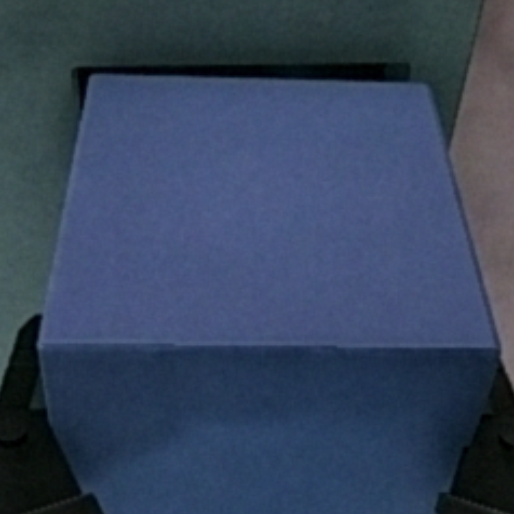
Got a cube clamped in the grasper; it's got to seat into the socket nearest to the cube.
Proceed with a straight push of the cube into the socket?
Not yet. Swing the cube's back end 5 degrees to the right, pivoting on its leading end. Move the cube 3 mm to the left. Then guide it straight in.
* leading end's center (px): (253, 210)
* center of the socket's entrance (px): (237, 201)
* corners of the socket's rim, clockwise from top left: (70, 66), (412, 62), (365, 305), (90, 317)
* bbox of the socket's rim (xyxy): [70, 62, 412, 317]
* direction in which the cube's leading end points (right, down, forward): [-0.03, -0.64, 0.76]
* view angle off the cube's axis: 43 degrees
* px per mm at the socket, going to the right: 4.5
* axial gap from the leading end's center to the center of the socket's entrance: 4 mm
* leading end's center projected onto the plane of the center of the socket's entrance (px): (251, 199)
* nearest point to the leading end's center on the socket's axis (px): (238, 212)
